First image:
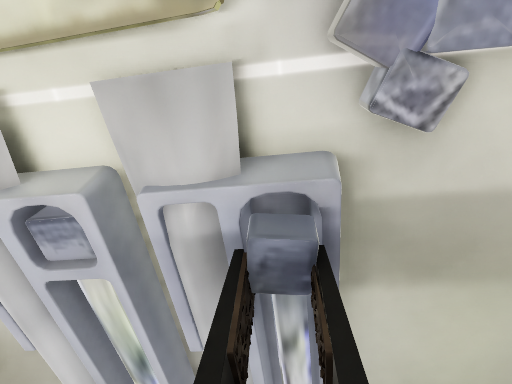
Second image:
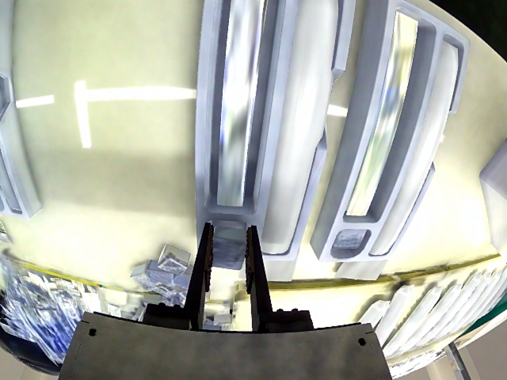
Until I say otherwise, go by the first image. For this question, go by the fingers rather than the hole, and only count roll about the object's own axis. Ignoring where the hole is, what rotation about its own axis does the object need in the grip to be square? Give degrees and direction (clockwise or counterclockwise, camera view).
7.3° counterclockwise

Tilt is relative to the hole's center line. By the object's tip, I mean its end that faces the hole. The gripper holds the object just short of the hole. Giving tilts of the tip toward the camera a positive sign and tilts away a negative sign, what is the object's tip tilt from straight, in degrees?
+3.7°

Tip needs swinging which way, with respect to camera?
Away from the camera.
